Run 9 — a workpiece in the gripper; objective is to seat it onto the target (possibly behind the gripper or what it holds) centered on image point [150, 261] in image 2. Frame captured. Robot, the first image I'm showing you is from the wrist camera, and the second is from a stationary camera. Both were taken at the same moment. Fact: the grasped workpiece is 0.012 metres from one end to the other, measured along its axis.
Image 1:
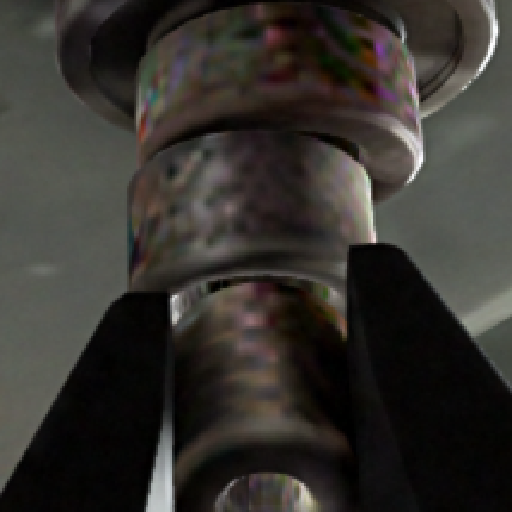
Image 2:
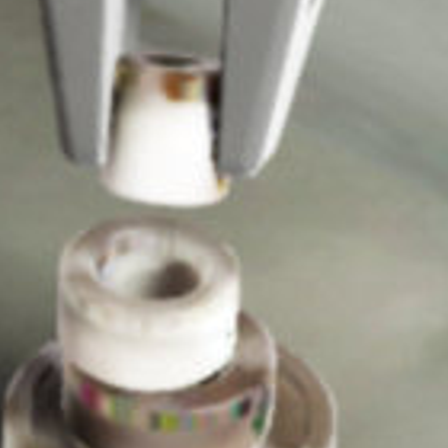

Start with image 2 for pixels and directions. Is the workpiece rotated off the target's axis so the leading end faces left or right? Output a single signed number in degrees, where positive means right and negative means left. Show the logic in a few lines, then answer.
Leading end at (162, 194)
10 mm back along its center line: (174, 84)
If it were straight, that would be at (167, 102)
The difference has a component of 5.4 px right
At about 11.31 px/mm, that's 5.4 / 11.31 = 0.5 mm
Its back end leans asin(0.5 / 10) = 3° that way, so its leading end points left
Answer: -3
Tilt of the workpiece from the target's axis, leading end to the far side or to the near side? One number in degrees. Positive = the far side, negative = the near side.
-25
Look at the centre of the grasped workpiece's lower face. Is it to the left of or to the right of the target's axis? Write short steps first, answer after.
Leading end at (162, 194), target at (150, 261)
Gap along the axis ≈ 4.0 mm
Pushed straight on, it lands at (160, 231)
Its miss has a component of 8.6 px right
Scale that way ≈ 11.23 px/mm
Offset = 8.6 / 11.23 = 0.8 mm
Answer: Right
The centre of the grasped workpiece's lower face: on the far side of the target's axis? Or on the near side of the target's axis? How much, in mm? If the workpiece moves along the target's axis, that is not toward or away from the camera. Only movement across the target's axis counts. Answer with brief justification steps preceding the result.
Image 2: leading end at (162, 194), target at (150, 261)
Image 1: leading end at (260, 345), target at (254, 310)
Let g be the gap along the axis, d the offset away from image 2's camera, and s the offset to the right in image 2
s ≈ 0.8 mm
In image 2 it looks 6.0 mm out along the axis: 0.81 g + 0.59 d = 6.0
In image 1 it looks 2.0 mm out along the axis: 0.93 g - 0.37 d - 0.04 s = 2.0
Solving: g = 4.0 mm, d = 4.6 mm
Answer: Far side, 4.6 mm
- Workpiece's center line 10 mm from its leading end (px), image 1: (267, 476)
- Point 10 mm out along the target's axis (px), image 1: (263, 471)
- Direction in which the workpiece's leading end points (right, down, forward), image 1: [-0.01, -0.45, 0.89]
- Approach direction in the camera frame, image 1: [-0.03, -0.79, 0.61]
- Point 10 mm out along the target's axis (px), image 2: (155, 169)
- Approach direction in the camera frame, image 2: [-0.09, 0.82, 0.56]
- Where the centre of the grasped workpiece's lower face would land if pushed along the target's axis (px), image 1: (256, 281)
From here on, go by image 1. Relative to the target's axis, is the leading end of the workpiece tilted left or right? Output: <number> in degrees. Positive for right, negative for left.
0
